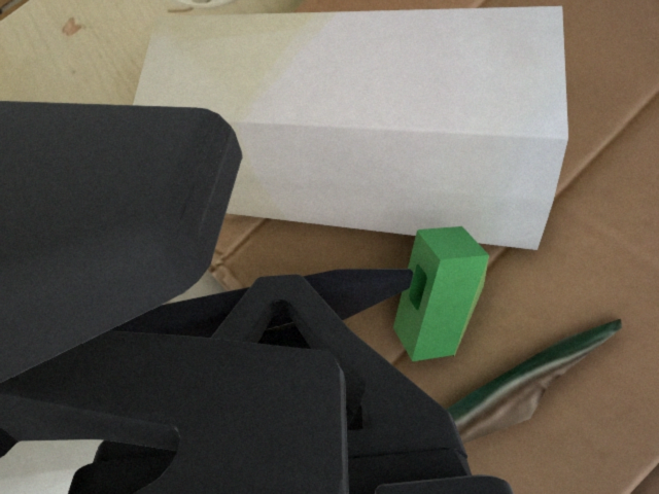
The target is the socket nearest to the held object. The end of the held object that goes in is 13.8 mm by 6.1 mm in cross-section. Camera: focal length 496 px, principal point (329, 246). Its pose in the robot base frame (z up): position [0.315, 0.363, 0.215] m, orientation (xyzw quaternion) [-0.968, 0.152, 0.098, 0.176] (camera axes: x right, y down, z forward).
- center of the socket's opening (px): (417, 287)
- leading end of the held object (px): (411, 278)
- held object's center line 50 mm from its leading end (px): (271, 312)
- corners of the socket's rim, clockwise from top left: (417, 262), (427, 276), (417, 312), (408, 297)
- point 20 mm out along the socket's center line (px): (364, 293)
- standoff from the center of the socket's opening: 2.7 mm
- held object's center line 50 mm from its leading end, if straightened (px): (269, 293)
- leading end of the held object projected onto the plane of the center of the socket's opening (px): (418, 277)
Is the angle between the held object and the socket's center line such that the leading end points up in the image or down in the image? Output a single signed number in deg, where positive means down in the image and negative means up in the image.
-7
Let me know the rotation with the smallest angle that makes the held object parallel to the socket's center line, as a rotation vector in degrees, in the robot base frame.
[-2, 6, -5]
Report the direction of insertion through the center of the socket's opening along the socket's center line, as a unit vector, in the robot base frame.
[0.87, -0.07, -0.48]
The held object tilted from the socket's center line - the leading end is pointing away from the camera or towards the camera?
towards
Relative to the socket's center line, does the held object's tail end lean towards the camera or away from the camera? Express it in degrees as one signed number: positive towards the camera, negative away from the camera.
-4
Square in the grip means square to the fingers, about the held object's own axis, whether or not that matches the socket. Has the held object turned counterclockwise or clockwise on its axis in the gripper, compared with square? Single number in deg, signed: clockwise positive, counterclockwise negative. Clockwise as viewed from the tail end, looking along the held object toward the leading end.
+8
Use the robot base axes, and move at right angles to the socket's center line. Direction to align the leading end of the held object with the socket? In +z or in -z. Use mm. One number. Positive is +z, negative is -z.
-2.2
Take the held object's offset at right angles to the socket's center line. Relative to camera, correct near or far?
Far
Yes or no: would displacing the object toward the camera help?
No
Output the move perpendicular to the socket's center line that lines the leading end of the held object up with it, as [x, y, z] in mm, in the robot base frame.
[-1.4, -2.8, -2.2]
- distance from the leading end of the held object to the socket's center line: 3.9 mm
